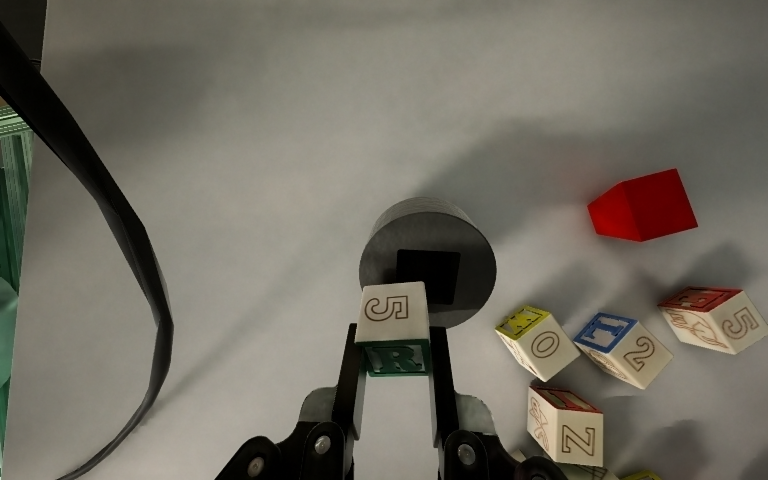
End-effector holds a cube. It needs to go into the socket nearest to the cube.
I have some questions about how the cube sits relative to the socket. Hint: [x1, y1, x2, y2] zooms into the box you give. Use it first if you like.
[310, 200, 520, 410]
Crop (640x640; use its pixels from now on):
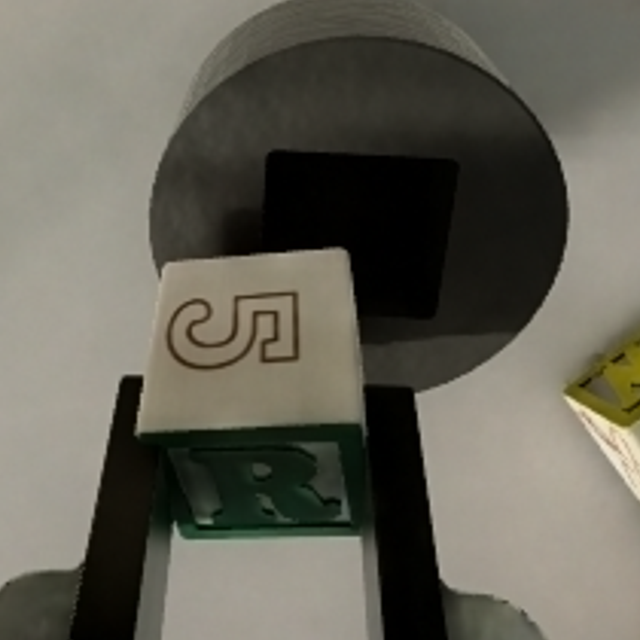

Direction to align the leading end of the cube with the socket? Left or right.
Right

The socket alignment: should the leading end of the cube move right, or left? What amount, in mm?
Right, 16 mm

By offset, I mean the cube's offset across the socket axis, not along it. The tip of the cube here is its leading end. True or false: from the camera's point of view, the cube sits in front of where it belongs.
False

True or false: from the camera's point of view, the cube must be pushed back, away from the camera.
False

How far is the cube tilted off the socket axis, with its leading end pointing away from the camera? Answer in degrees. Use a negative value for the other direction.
-15

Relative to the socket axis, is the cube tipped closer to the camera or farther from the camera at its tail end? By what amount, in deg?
Farther, 15°

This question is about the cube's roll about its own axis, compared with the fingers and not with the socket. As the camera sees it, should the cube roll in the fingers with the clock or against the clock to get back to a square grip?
with the clock

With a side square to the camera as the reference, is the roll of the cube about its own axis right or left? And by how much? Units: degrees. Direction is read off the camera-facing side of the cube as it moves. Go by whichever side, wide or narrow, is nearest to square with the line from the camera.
Left, 10°

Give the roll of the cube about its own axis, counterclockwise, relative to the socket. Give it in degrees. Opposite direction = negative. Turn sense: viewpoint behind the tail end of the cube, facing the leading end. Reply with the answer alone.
11
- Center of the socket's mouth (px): [353, 237]
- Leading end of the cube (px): [266, 313]
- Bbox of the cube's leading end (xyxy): [159, 244, 363, 372]
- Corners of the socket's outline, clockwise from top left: [265, 149], [460, 159], [436, 320], [257, 308]
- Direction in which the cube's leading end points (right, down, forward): [0.07, -0.60, 0.80]
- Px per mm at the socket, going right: 5.9
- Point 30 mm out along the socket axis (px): [370, 348]
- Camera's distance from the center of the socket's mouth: 13.7 cm
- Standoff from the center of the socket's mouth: 7 mm
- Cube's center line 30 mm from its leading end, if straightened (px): [260, 445]
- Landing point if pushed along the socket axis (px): [267, 290]
